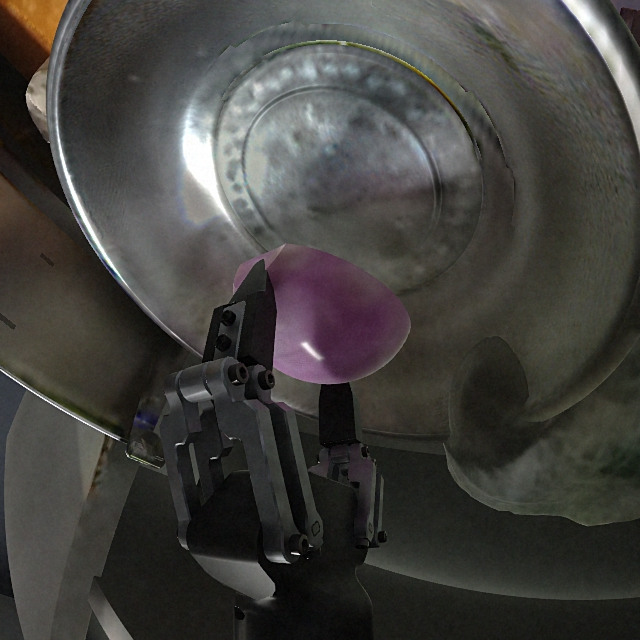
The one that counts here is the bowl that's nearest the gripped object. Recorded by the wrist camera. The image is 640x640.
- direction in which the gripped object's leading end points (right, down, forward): [0.42, -0.82, 0.39]
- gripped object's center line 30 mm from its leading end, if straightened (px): (300, 356)
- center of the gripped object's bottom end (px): (320, 304)

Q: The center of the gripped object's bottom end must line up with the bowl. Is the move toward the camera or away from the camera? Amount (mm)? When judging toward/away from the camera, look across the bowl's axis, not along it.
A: toward, 8.0 mm

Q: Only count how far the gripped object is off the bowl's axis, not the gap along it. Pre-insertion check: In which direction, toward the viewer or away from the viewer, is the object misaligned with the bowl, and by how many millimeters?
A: Away from the viewer, 8.0 mm
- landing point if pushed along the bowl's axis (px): (327, 285)
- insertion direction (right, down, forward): [0.30, -0.83, 0.47]
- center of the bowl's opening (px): (267, 248)
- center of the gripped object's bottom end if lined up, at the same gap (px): (257, 266)

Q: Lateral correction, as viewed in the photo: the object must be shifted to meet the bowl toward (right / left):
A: Left
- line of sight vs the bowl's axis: 54 degrees
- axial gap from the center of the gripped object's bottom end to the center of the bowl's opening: 12.4 mm

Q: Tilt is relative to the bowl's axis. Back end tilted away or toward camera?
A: away

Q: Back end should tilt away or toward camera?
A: toward
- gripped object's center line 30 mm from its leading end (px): (293, 354)

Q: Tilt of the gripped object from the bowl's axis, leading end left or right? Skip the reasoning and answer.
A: right

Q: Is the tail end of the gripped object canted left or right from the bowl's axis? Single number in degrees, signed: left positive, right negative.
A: 6
